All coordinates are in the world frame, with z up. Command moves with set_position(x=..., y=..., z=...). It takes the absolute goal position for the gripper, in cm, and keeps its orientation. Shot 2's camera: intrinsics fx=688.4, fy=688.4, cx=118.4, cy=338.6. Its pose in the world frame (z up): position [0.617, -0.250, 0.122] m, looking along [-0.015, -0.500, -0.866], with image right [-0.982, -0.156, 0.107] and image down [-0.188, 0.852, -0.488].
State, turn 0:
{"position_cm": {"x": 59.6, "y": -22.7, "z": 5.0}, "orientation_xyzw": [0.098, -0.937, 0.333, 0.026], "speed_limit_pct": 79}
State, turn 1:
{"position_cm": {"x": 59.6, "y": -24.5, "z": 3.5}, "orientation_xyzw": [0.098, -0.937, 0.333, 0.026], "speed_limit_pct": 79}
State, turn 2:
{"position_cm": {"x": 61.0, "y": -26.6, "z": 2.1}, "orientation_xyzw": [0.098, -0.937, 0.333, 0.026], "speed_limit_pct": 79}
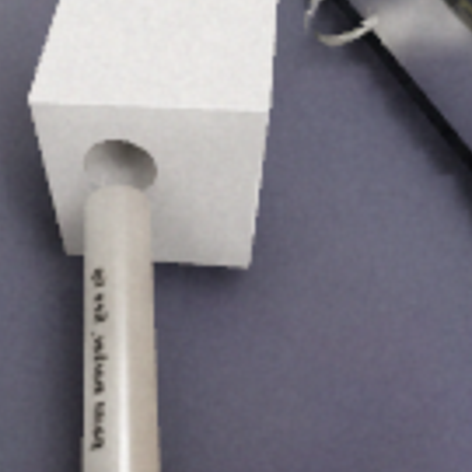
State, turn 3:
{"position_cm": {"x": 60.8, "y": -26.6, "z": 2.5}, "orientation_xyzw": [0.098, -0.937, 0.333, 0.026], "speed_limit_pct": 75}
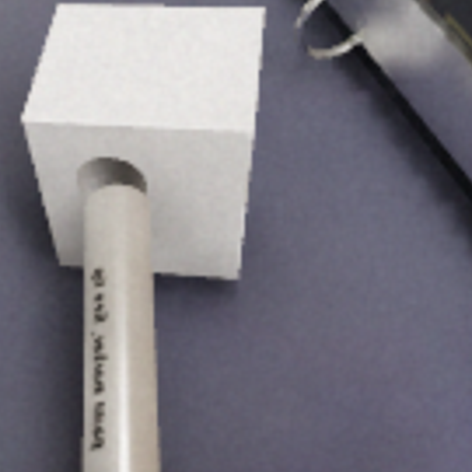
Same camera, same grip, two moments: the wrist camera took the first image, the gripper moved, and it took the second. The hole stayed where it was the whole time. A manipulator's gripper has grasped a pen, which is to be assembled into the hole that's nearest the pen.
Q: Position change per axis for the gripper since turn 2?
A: {"x": -0.2, "y": 0.0, "z": 0.4}
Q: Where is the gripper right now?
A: {"x": 60.8, "y": -26.6, "z": 2.5}
